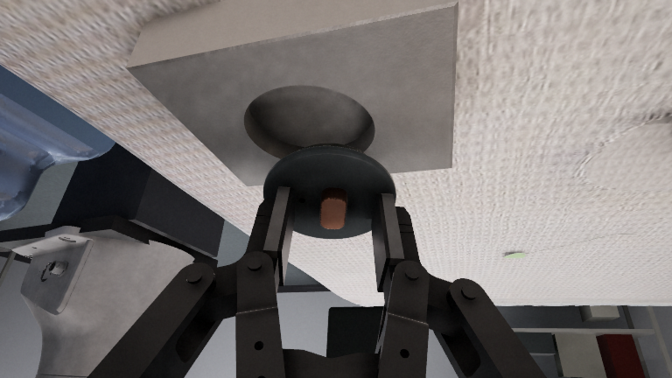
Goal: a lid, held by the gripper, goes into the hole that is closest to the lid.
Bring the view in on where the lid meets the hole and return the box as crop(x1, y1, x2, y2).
crop(190, 0, 510, 320)
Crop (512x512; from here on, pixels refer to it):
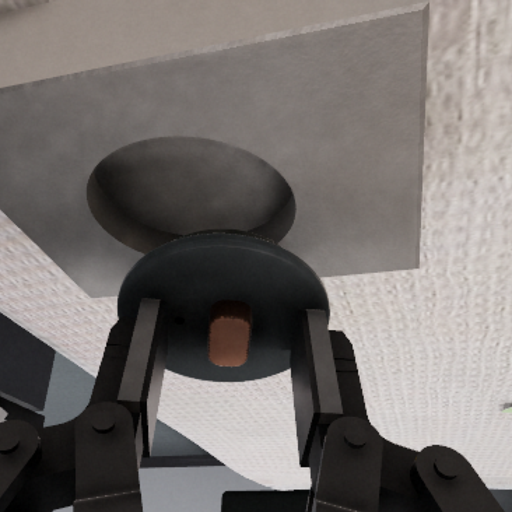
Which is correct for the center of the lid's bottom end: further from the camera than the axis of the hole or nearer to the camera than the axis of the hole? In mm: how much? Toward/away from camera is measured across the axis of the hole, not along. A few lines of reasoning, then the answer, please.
Leading end at x=224, y=290, hole at x=191, y=210
Gap along the axis ≈ 21.8 mm
Pushed straight in, it lands at x=228, y=230
Its miss has a component of 16.8 px further from the camera
Scale that way ≈ 1.87 px/mm
Offset = 16.8 / 1.87 = 9.0 mm
=> further, 9.0 mm
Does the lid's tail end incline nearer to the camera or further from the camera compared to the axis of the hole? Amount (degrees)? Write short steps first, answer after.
Leading end at x=224, y=290
10 mm back along its center line: x=223, y=315
If it were straight, that would be at x=223, y=320
The difference has a component of 4.0 px nearer to the camera
At about 1.49 px/mm, that's 4.0 / 1.49 = 2.7 mm
Its tail end leans asin(2.7 / 10) = 16° that way, so its leading end points further from the camera
=> nearer, 16°
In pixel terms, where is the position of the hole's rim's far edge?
x=190, y=264
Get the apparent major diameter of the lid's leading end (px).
163 px
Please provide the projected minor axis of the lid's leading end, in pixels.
114 px
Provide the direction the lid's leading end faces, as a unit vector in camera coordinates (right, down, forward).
[0.03, -0.73, 0.68]
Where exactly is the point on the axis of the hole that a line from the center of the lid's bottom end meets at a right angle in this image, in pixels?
x=185, y=272
